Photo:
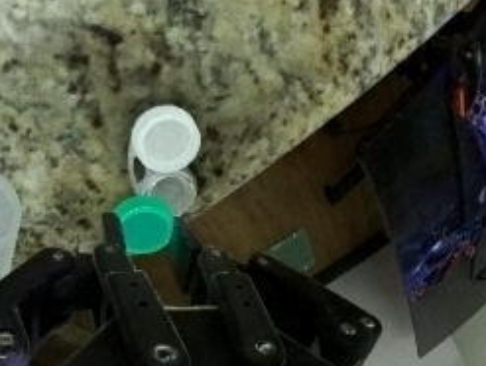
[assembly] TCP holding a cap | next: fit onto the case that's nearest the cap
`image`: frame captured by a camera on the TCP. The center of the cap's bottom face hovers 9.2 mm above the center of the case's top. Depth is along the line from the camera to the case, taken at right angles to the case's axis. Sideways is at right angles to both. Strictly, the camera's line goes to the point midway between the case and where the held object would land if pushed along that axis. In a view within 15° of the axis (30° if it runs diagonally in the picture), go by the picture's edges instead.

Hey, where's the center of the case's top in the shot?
[170, 197]
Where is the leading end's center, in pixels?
[141, 220]
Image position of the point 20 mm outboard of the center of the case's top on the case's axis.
[179, 223]
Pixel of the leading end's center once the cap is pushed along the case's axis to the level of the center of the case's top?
[139, 209]
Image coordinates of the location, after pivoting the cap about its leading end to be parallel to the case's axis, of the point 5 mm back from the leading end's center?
[143, 227]
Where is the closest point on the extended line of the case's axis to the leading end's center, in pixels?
[174, 208]
